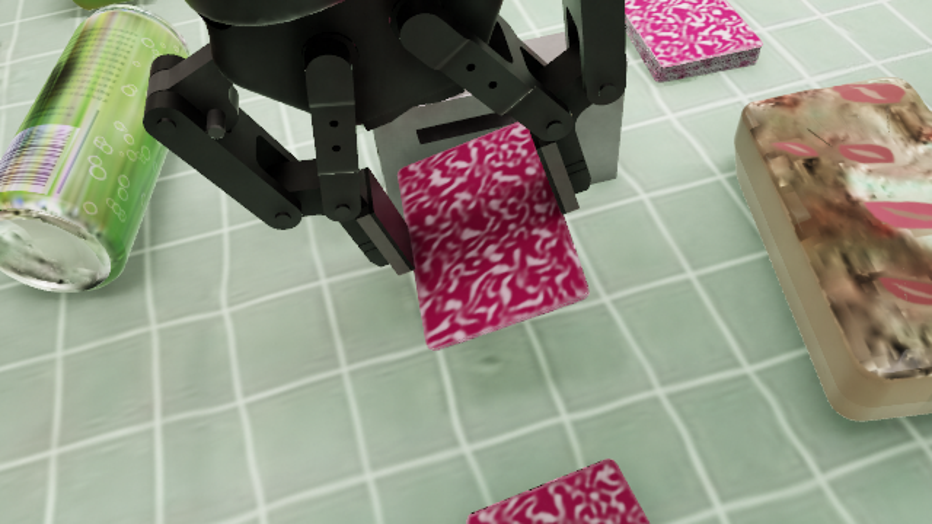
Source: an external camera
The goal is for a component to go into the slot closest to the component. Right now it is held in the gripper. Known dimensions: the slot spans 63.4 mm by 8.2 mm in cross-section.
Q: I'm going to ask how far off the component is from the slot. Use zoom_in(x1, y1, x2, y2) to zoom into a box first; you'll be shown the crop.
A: zoom_in(220, 10, 630, 420)
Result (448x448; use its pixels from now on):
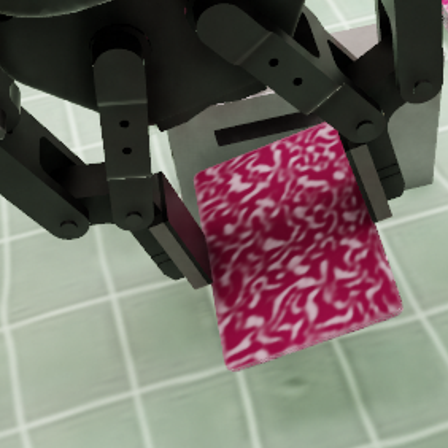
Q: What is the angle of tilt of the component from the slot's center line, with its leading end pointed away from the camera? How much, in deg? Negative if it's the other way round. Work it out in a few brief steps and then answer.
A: If it were straight, the component would be seen about 42° from end-on
It's seen about 43° from end-on
Its back end leans 43 - 42 = 1° away from the camera, so its leading end points toward the camera
Answer: -1
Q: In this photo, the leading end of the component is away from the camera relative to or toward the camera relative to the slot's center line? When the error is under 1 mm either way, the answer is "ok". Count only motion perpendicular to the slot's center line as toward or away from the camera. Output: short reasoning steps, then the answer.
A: Leading end at (265, 145), slot at (296, 120)
Gap along the axis ≈ 12.5 mm
Pushed straight in, it lands at (258, 124)
Its miss has a component of 11.3 px toward the camera
Scale that way ≈ 2.03 px/mm
Offset = 11.3 / 2.03 = 5.6 mm
Answer: toward
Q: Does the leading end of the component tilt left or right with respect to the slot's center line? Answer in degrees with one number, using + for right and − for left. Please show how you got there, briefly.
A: Leading end at (265, 145)
50 mm back along its center line: (291, 247)
If it were straight, that would be at (301, 242)
The difference has a component of 11.0 px left
At about 3.05 px/mm, that's 11.0 / 3.05 = 3.6 mm
Its back end leans asin(3.6 / 50) = 4° that way, so its leading end points right
Answer: +4
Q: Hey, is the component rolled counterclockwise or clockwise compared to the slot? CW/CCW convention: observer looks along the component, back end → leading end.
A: counterclockwise
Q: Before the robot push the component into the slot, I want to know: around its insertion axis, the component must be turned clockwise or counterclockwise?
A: Clockwise
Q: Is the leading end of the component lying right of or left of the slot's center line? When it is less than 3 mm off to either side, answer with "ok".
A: left
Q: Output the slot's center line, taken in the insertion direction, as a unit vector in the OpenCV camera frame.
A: [-0.24, -0.73, 0.64]
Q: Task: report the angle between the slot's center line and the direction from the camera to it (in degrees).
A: 41
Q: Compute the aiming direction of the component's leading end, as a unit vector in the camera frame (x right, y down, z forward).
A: [-0.17, -0.77, 0.62]
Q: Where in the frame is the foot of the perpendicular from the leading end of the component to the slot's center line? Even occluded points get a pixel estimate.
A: (305, 141)
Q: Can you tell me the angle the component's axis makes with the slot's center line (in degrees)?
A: 4
